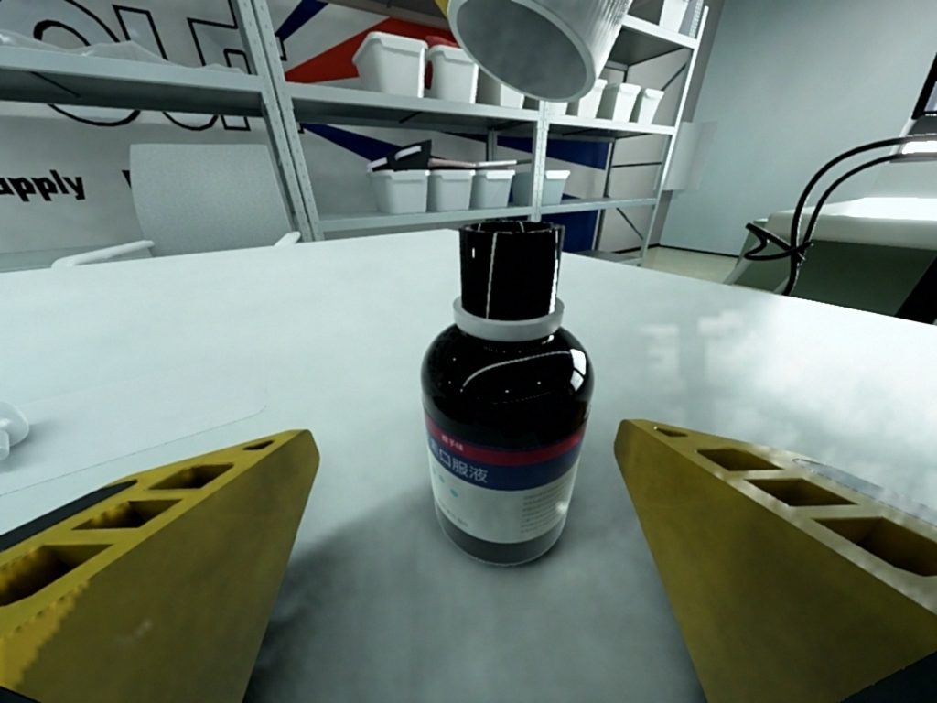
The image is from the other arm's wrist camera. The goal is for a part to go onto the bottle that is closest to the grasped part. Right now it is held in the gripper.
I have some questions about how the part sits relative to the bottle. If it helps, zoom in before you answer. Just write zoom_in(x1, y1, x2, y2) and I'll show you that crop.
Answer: zoom_in(320, 0, 730, 410)
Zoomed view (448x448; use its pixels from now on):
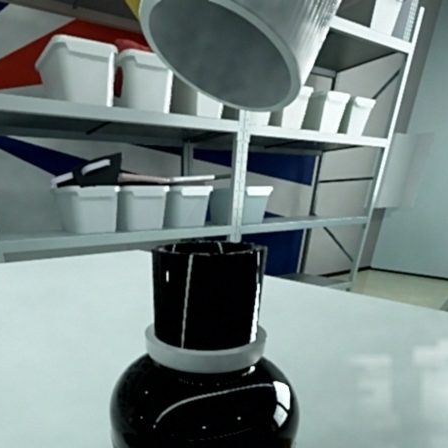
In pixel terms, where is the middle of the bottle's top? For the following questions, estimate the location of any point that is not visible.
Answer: (208, 247)
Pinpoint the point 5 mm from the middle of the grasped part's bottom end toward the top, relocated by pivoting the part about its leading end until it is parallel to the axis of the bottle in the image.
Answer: (221, 17)
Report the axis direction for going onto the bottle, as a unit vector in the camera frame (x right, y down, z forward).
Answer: [0.02, 0.88, 0.48]
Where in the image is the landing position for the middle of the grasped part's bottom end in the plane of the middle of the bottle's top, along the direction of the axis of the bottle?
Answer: (210, 248)
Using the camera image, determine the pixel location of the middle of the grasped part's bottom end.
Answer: (219, 62)
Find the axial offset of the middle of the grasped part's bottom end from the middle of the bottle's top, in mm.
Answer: 27.6
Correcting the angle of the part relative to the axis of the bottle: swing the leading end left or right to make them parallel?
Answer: right
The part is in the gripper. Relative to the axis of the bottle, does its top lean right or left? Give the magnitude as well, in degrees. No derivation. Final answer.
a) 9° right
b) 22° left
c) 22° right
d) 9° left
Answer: c
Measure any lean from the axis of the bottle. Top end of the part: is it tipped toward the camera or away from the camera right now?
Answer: away
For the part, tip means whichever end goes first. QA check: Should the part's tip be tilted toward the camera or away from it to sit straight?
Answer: The tip should be tilted 9° away from the camera.
